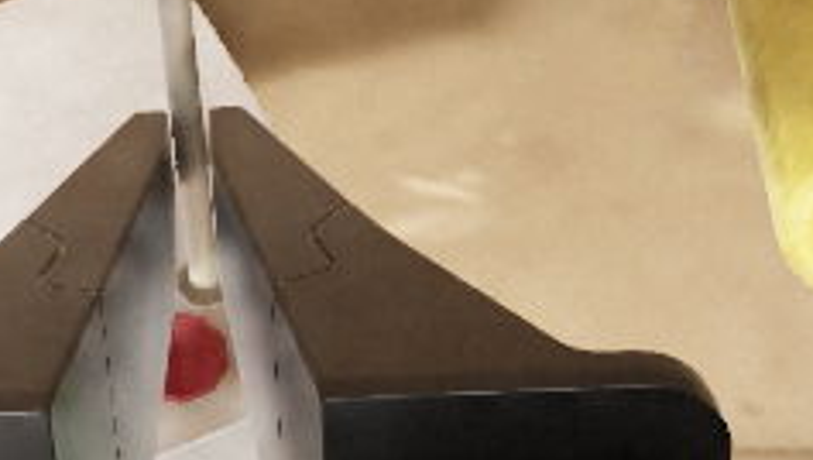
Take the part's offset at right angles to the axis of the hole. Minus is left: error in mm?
4.5 mm
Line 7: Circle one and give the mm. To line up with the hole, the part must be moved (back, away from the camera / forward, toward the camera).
Forward, toward the camera, 1.5 mm
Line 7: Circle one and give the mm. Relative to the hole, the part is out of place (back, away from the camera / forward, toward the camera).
Back, away from the camera, 1.5 mm
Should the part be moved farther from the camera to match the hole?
No
